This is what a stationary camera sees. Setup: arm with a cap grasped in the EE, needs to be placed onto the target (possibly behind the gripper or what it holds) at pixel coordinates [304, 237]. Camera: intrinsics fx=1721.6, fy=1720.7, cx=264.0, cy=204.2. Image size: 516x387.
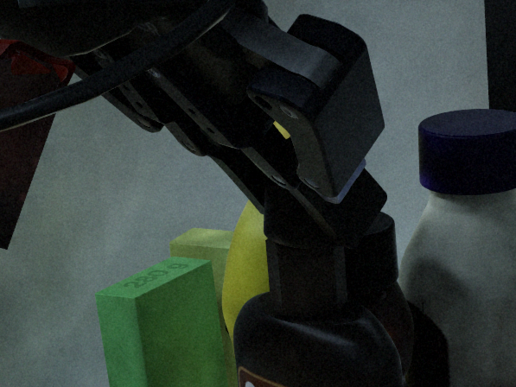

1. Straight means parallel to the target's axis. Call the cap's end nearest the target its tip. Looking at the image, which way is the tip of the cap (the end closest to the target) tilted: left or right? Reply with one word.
left
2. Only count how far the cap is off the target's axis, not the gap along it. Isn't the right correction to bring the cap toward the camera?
No
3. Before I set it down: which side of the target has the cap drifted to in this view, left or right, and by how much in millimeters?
Right, 2.0 millimeters
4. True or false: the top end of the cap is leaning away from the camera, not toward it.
False
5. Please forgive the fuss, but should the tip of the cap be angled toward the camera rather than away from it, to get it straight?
Yes
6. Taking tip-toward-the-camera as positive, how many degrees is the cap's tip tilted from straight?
-2 degrees
